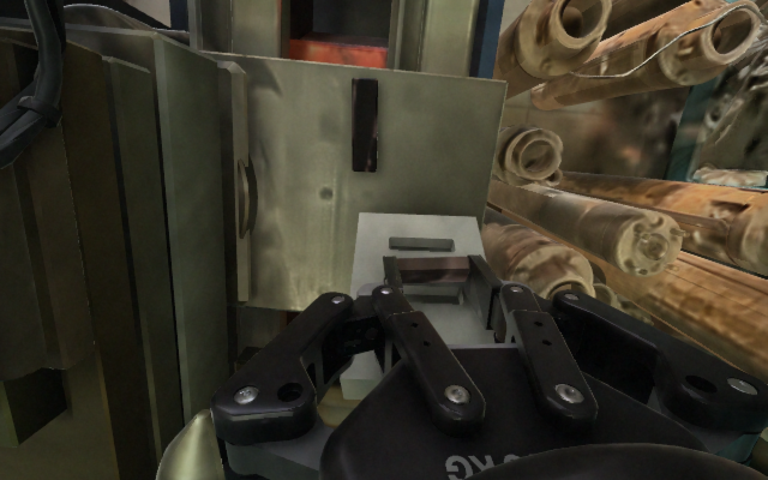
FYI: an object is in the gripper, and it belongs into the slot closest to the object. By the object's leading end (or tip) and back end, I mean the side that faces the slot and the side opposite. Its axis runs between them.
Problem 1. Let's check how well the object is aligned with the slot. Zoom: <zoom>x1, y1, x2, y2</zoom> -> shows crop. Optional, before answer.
<zoom>370, 210, 520, 360</zoom>
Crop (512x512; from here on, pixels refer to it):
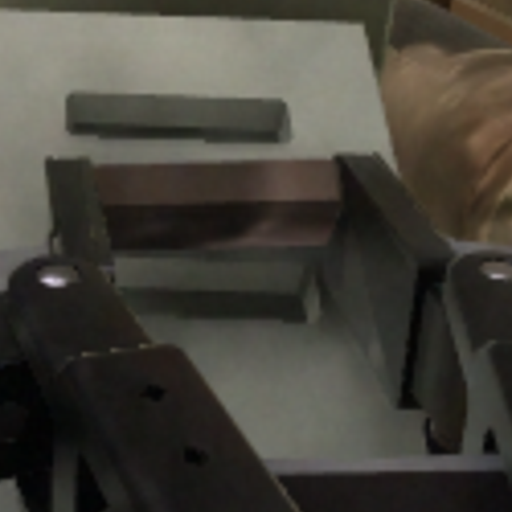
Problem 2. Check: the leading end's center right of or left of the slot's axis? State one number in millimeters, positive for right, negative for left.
+0.5
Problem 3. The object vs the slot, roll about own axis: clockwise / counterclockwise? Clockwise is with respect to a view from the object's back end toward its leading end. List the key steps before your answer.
Across its leading end, its midline runs from (85, 229) to (326, 222)
Matched to the slot, that would run from (85, 222) to (327, 229)
So it's rolled about 4° counterclockwise
Answer: Counterclockwise
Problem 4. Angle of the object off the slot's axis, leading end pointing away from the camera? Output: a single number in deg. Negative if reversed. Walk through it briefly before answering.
Leading end at (206, 226)
10 mm back along its center line: (214, 196)
If it were straight, that would be at (214, 186)
The difference has a component of 8.9 px toward the camera
At about 5.14 px/mm, that's 8.9 / 5.14 = 1.7 mm
Its back end leans asin(1.7 / 10) = 10° that way, so its leading end points away from the camera
Answer: +10
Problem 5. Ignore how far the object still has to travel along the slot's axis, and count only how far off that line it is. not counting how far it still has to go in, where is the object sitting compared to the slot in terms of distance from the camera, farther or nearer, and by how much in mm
farther, 8.2 mm
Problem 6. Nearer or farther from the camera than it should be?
farther
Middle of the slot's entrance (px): (189, 288)
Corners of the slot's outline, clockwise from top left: (62, 255), (313, 264), (322, 323), (60, 313)
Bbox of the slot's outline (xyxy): [60, 255, 322, 323]
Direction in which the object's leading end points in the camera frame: [-0.01, 0.54, 0.84]
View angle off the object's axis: 28 degrees
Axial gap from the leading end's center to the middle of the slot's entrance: 5.9 mm
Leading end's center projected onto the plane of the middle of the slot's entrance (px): (201, 247)
